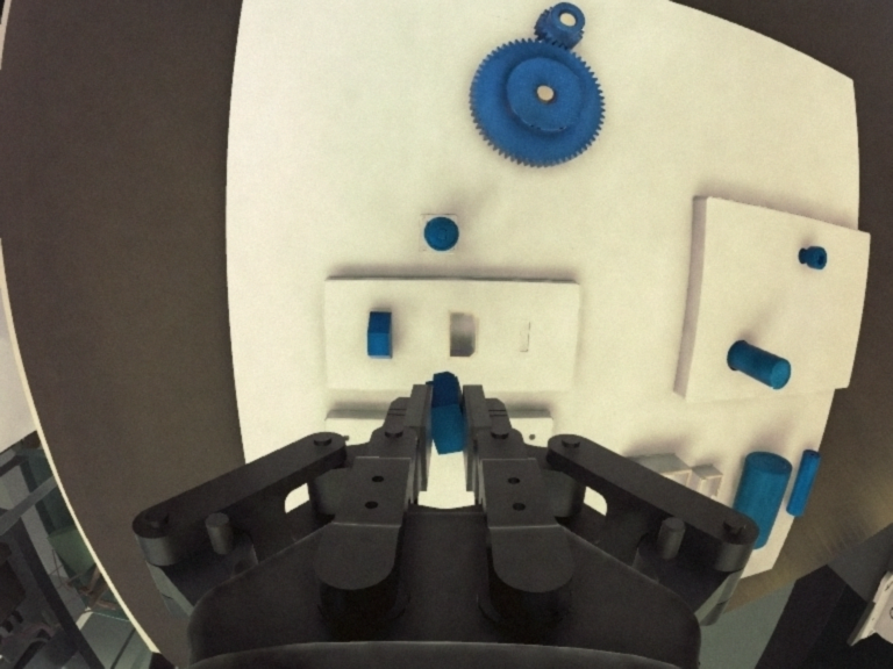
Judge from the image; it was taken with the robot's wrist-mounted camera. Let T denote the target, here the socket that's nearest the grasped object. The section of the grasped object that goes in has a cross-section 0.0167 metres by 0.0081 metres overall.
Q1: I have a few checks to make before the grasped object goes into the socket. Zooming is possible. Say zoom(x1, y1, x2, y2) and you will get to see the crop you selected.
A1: zoom(310, 230, 530, 450)
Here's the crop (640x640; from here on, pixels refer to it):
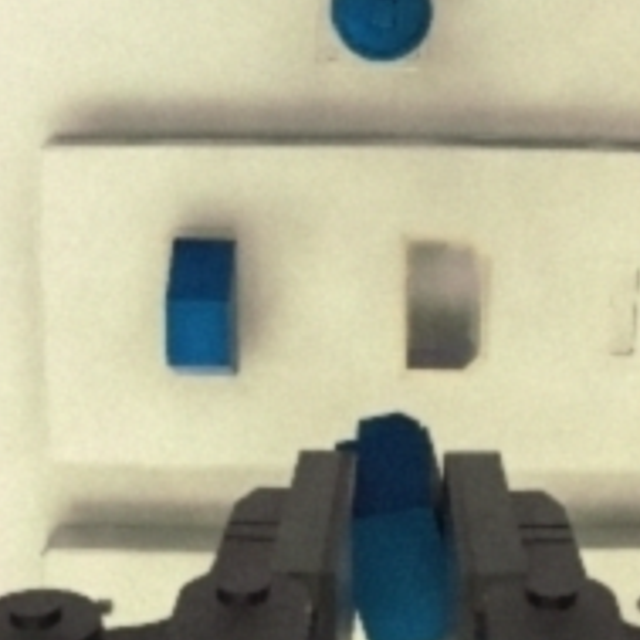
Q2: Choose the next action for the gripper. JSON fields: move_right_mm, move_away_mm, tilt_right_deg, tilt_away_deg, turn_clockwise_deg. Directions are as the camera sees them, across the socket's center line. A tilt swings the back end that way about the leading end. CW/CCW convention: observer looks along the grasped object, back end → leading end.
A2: {"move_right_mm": 12.2, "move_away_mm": -12.0, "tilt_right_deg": 7, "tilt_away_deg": -12, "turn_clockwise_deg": 14}
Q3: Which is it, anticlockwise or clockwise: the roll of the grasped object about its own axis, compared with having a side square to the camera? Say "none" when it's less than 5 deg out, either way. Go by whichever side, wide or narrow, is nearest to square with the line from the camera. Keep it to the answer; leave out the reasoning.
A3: anticlockwise
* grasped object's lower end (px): [401, 465]
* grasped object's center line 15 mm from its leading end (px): [400, 531]
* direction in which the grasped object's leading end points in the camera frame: [0.01, -0.45, 0.89]
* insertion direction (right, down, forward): [-0.06, -0.23, 0.97]
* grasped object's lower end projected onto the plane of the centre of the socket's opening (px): [388, 400]
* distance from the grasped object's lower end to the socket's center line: 1.71 cm
